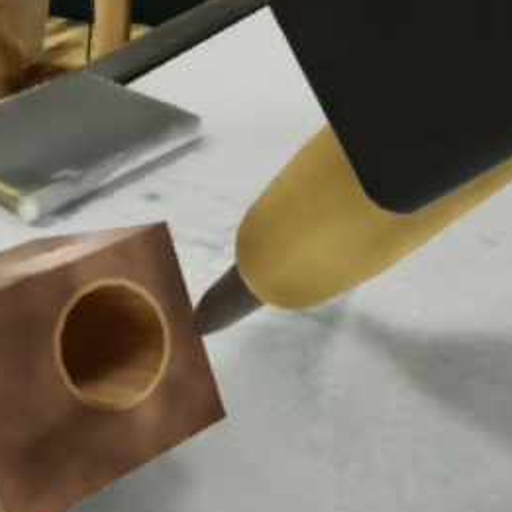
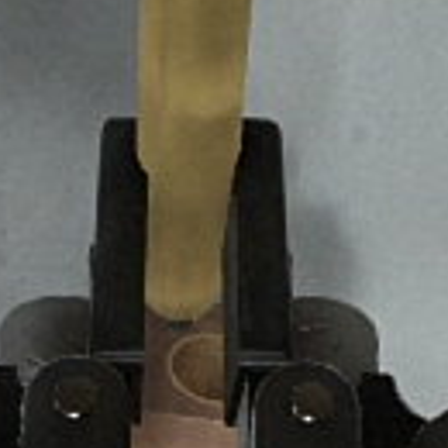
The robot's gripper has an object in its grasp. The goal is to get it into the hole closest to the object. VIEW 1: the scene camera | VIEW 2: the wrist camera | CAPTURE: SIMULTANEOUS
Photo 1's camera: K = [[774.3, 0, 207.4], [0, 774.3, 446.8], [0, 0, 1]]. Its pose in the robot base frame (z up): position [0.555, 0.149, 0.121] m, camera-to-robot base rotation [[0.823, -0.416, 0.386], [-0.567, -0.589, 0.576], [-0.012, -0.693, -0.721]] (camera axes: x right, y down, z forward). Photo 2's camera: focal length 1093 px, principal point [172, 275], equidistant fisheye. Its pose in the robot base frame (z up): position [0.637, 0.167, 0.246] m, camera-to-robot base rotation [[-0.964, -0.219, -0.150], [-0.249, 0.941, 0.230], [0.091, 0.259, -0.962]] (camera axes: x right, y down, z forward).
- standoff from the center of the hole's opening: 10 mm
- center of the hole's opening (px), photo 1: [114, 345]
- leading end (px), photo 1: [199, 324]
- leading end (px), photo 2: [178, 327]
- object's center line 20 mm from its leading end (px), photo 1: [284, 257]

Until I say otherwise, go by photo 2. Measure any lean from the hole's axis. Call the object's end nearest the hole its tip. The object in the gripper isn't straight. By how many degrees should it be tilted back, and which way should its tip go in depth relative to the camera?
25°, tip toward the camera

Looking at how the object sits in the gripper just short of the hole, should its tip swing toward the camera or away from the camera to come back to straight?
Its tip should swing 25° toward the camera.
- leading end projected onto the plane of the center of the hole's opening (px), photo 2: [170, 362]
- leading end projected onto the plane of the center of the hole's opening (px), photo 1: [162, 322]
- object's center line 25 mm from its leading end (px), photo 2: [181, 270]
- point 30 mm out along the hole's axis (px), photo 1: [243, 359]
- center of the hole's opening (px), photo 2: [215, 368]
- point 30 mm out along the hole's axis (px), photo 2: [247, 250]

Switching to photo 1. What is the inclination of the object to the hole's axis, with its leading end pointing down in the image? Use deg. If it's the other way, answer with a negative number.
25

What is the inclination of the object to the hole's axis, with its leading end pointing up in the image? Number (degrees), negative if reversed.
-25
